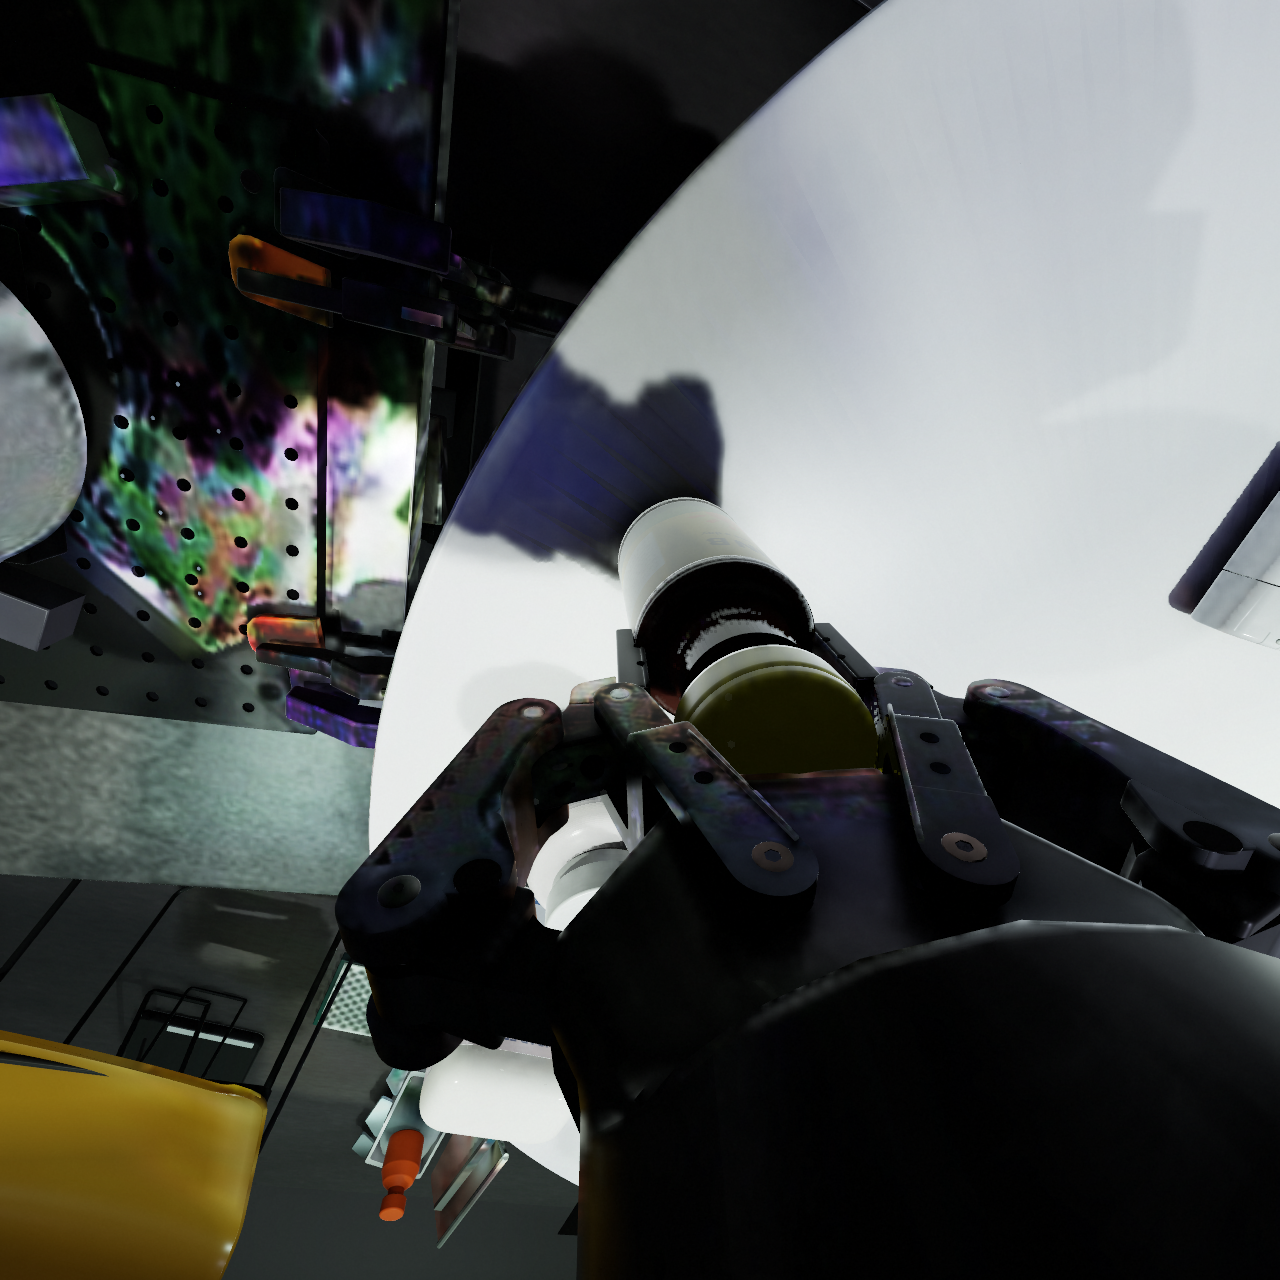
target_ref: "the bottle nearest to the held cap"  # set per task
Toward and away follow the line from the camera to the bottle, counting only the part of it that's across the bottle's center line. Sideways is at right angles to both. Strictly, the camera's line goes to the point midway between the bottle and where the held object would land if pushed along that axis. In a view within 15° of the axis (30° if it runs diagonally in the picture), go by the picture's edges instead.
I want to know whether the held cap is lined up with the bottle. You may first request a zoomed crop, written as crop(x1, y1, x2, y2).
crop(600, 630, 920, 950)
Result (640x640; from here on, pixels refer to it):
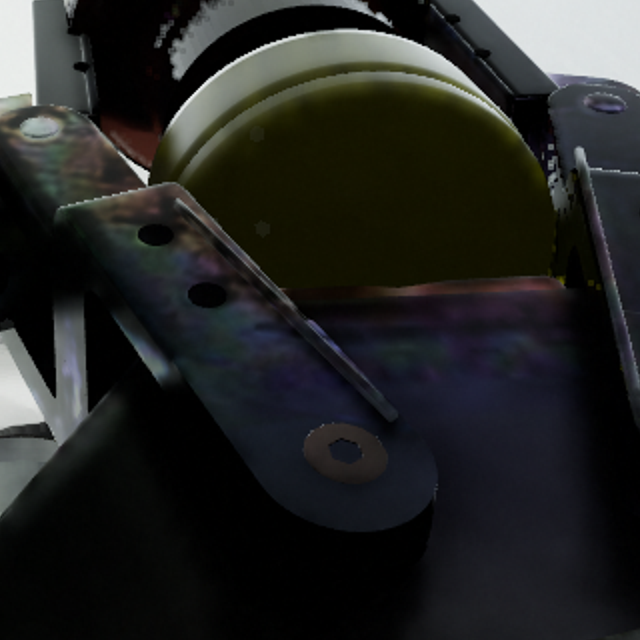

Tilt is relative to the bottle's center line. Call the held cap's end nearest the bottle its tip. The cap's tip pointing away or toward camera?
away

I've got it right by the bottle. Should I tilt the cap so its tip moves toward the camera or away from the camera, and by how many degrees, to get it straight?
Tip toward the camera, 3.1°

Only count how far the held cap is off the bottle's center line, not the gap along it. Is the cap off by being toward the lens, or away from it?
Away from the lens, 1.7 mm.

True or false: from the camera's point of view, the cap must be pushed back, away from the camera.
False
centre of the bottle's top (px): (298, 129)
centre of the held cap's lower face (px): (325, 194)
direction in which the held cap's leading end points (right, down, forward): [-0.06, -0.39, 0.92]
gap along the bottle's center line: 10.8 mm
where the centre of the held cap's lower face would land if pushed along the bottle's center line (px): (299, 142)
